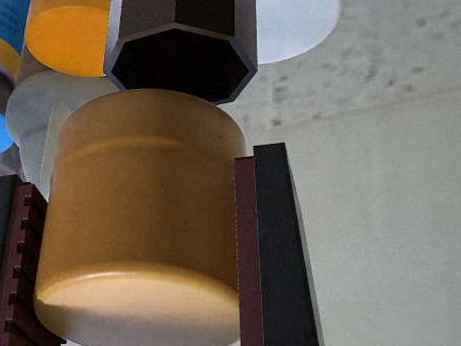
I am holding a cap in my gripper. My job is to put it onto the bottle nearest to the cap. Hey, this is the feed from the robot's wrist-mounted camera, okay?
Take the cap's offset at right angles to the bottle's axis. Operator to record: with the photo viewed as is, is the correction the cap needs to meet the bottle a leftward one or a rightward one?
Rightward

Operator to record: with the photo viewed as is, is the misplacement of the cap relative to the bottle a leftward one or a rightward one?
Leftward

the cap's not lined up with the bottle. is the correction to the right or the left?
to the right

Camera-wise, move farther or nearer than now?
Nearer

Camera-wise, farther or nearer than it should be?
Farther

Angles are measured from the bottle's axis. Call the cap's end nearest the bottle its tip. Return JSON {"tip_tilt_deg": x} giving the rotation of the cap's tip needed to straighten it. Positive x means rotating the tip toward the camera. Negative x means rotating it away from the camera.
{"tip_tilt_deg": 5.4}

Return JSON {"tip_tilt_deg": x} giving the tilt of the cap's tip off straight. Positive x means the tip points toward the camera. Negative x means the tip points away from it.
{"tip_tilt_deg": -5.4}

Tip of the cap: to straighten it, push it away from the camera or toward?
Toward
